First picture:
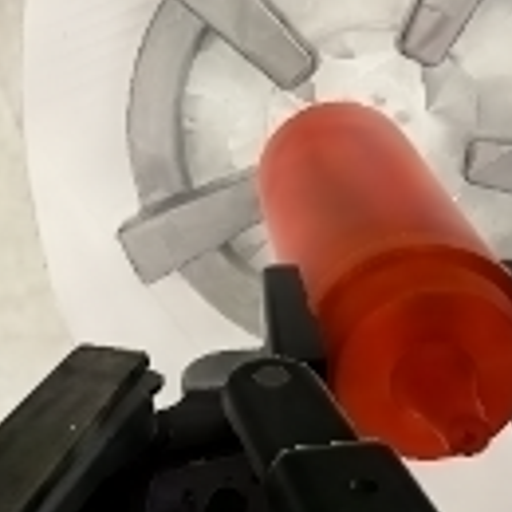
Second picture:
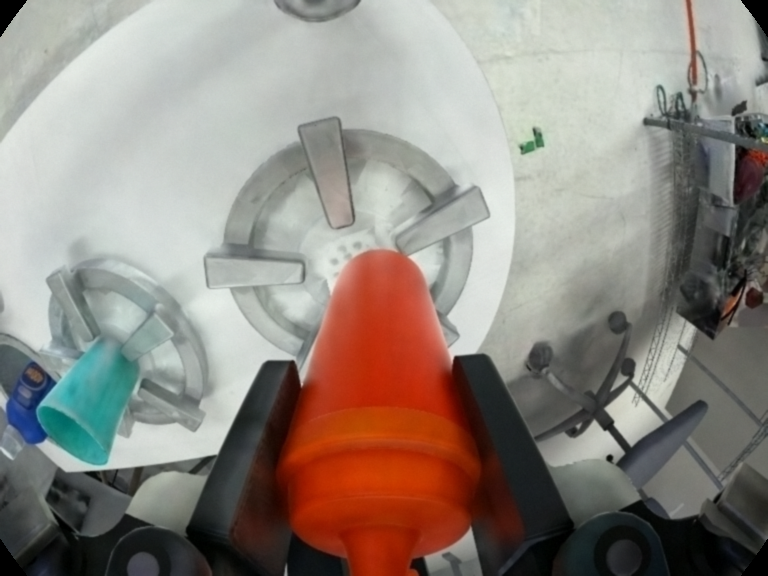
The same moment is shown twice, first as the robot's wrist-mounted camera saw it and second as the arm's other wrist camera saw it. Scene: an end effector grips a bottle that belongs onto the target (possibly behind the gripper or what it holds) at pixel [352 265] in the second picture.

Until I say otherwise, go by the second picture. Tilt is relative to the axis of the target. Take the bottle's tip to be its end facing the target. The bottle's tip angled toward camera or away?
away
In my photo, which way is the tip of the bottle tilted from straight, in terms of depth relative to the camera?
Away from the camera
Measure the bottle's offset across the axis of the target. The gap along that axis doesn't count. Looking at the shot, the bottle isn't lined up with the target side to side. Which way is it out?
Right
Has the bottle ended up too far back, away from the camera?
No
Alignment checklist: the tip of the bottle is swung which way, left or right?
right
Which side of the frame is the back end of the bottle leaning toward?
Left
